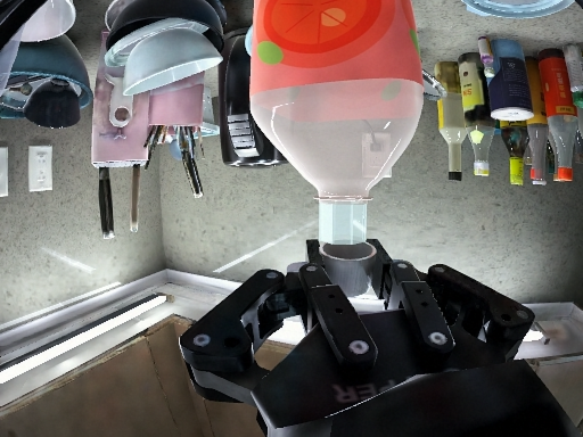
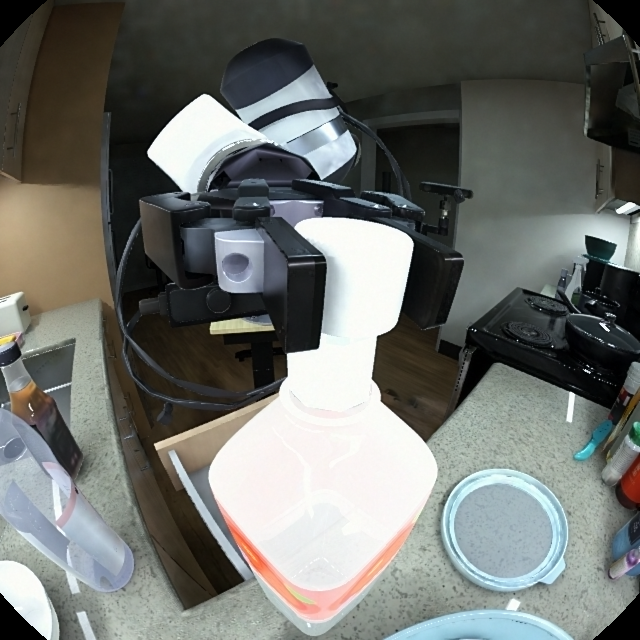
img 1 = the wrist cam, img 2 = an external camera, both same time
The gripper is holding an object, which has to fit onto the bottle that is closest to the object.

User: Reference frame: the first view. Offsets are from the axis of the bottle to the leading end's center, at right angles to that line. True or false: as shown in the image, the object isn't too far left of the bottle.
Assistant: True
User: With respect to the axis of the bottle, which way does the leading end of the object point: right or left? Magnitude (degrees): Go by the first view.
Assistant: right, 2 deg
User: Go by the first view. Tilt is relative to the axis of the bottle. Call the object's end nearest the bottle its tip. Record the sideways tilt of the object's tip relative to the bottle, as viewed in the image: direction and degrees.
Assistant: Right, 2°
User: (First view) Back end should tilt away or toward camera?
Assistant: toward
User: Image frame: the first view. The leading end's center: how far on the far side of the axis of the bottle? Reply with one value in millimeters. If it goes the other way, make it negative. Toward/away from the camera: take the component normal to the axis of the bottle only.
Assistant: 0
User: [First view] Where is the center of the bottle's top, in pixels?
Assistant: (342,239)
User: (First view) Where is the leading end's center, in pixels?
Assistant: (347,248)
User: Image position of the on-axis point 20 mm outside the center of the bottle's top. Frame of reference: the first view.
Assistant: (341,273)
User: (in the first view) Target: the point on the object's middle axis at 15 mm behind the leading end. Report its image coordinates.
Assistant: (346,272)
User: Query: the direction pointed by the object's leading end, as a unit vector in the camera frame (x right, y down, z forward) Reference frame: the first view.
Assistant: [-0.01, -0.96, -0.29]
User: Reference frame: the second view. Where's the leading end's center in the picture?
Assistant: (342,308)
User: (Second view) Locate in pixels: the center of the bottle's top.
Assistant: (333,327)
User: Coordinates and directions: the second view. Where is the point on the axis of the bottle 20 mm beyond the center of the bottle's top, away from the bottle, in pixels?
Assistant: (336,258)
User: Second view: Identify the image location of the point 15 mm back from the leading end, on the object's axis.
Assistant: (349,259)
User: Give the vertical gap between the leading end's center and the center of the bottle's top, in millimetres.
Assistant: 5 mm
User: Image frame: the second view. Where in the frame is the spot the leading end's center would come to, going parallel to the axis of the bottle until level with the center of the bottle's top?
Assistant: (342,324)
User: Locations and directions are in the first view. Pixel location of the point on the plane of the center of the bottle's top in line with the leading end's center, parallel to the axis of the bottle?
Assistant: (348,239)
